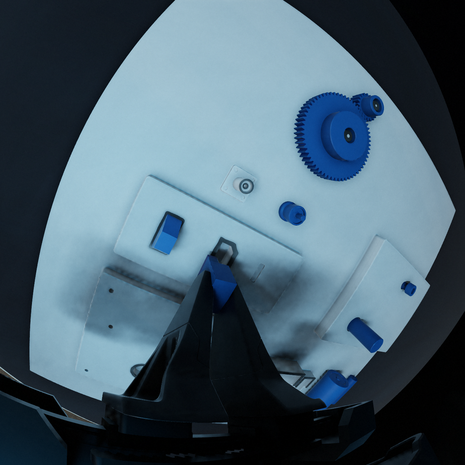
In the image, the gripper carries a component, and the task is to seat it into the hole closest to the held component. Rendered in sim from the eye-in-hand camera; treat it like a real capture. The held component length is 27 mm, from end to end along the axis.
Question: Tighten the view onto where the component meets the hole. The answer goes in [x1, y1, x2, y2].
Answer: [150, 210, 250, 310]
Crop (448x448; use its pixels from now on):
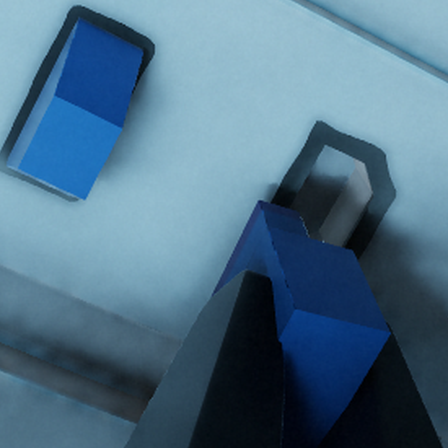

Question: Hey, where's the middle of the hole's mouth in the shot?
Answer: [323, 216]

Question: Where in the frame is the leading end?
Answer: [259, 259]

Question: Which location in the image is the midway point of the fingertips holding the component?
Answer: [282, 307]

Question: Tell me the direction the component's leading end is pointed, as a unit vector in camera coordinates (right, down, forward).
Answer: [-0.26, -0.43, 0.86]

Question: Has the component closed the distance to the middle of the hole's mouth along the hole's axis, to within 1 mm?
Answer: No

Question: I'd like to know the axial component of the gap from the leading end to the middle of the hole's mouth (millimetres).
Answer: 6.9

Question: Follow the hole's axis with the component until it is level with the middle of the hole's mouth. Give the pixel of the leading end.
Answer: [252, 237]

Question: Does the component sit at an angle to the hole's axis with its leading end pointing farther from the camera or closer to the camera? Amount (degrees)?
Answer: 9° closer

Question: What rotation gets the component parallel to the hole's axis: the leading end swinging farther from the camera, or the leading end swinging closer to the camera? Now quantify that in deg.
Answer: 9° farther

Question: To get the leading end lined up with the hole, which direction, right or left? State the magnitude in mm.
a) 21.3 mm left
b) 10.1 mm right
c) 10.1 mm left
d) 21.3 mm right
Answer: b

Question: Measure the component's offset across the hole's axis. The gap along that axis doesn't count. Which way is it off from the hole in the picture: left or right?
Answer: Left

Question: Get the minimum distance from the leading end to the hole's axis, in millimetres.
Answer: 10.2
